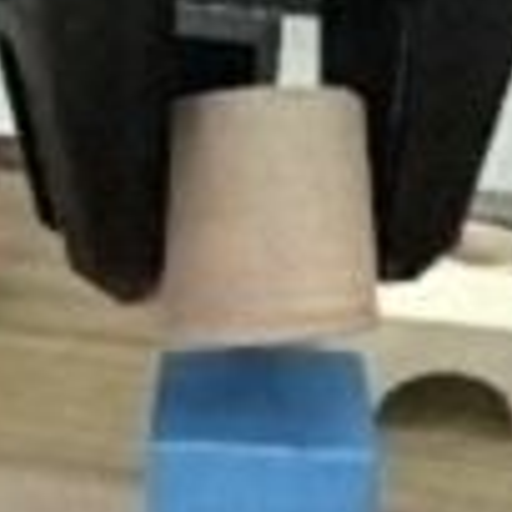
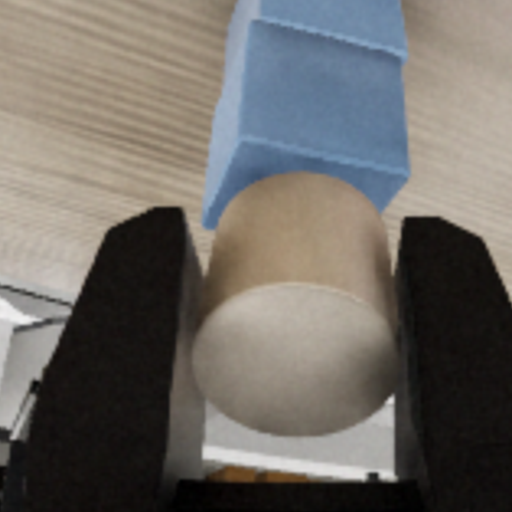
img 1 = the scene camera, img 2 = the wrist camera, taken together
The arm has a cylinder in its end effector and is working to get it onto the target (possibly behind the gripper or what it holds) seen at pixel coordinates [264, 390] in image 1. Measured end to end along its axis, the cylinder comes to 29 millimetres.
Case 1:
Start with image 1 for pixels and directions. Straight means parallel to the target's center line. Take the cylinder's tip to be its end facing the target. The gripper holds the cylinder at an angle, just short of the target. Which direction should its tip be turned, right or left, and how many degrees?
Left, 10 degrees

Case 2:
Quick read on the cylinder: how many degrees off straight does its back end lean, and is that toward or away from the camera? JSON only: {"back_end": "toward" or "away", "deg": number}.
{"back_end": "away", "deg": 25}

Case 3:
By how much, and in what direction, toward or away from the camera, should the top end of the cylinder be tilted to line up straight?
25° toward the camera

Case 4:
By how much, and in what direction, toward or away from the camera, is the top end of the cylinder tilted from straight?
25° away from the camera
